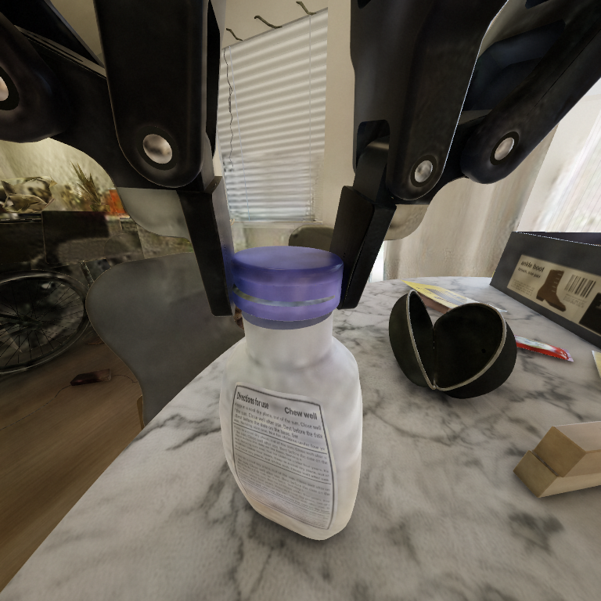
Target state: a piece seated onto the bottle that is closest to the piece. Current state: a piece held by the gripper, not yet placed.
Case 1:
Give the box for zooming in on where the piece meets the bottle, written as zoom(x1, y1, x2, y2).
zoom(190, 210, 370, 390)
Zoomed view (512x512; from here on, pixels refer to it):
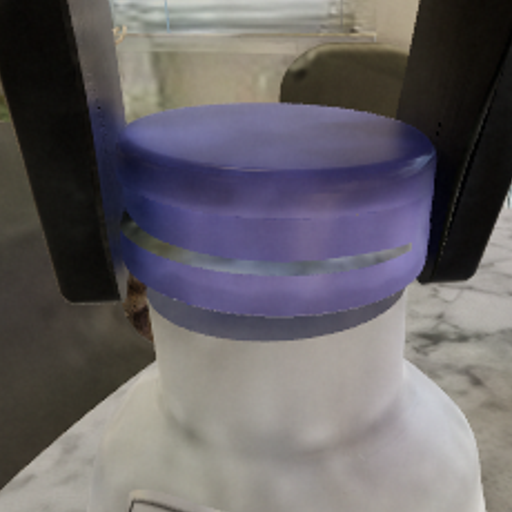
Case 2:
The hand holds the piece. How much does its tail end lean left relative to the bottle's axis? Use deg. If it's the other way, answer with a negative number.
-3
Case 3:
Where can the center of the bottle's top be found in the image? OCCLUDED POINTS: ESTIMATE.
(276, 272)
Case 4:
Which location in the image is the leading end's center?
(275, 242)
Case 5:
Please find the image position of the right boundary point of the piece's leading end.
(422, 242)
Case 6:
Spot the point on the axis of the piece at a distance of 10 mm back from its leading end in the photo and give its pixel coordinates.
(276, 169)
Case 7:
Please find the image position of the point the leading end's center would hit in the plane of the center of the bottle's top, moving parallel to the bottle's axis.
(276, 272)
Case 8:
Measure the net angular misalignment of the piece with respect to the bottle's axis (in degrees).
3
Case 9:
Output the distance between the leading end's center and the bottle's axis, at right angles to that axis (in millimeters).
0.0
